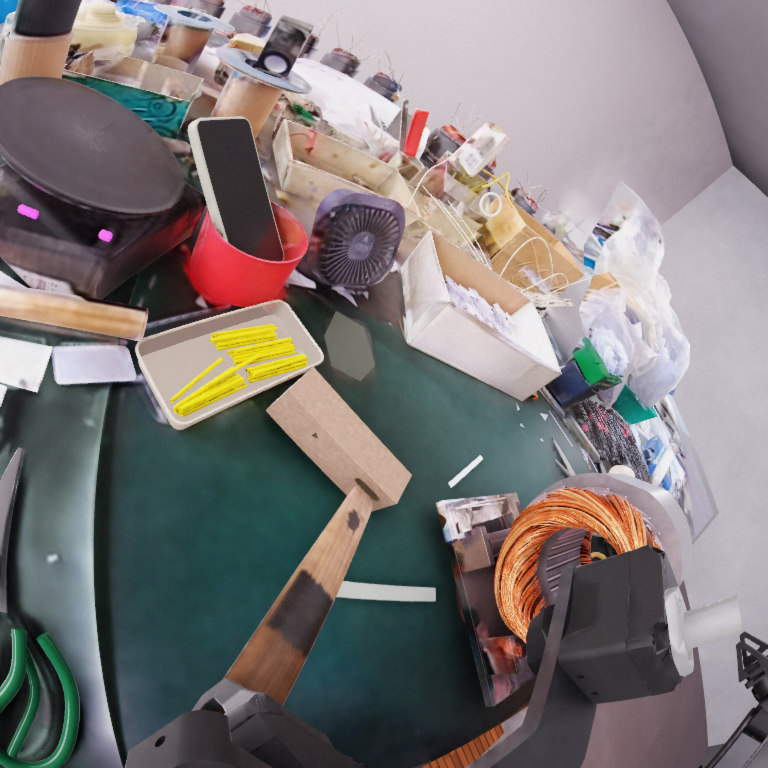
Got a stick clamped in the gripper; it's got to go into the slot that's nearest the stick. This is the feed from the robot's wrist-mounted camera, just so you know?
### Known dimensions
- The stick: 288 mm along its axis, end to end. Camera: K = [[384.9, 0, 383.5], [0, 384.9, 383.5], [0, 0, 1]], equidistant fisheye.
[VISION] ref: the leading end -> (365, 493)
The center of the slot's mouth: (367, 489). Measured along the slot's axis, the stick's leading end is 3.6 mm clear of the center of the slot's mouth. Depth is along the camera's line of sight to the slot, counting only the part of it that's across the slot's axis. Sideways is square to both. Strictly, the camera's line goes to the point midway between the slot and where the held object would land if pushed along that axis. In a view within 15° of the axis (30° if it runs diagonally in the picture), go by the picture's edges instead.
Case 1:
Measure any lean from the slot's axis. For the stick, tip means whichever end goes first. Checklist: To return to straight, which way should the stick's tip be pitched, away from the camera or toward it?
The tip should be pitched 23° toward the camera.
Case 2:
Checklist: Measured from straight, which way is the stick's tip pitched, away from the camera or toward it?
The tip is pitched 23° away from the camera.
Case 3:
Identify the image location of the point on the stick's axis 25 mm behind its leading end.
(356, 510)
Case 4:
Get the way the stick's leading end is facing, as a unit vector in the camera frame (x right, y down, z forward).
[0.21, -0.22, 0.95]
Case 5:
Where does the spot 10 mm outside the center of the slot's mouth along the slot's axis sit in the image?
(361, 499)
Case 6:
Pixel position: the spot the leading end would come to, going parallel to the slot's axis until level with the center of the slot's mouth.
(367, 490)
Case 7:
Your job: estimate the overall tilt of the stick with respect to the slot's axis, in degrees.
23
